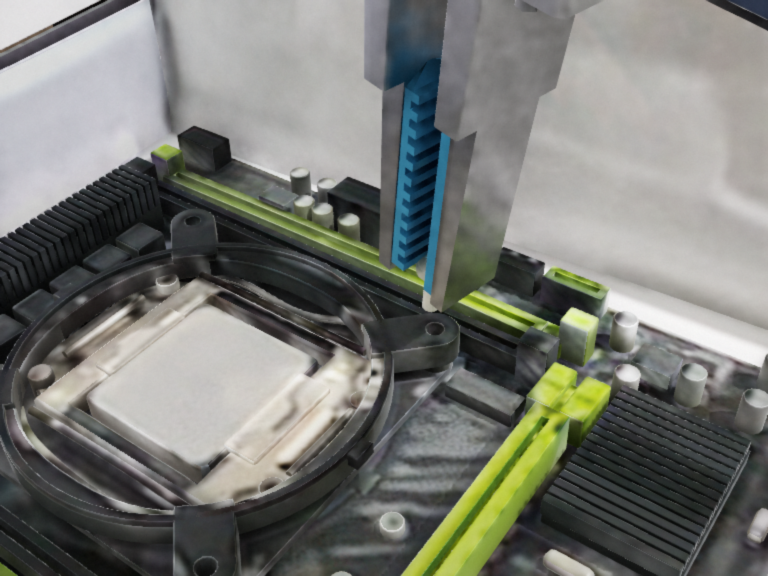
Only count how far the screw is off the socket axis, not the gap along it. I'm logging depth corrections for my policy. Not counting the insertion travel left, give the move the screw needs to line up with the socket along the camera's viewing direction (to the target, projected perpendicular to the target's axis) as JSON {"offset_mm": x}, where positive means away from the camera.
{"offset_mm": -1.1}
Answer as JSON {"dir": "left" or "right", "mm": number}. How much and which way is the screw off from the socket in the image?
{"dir": "left", "mm": 1.2}
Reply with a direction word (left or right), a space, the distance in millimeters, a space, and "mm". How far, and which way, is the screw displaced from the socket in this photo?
left 1.2 mm
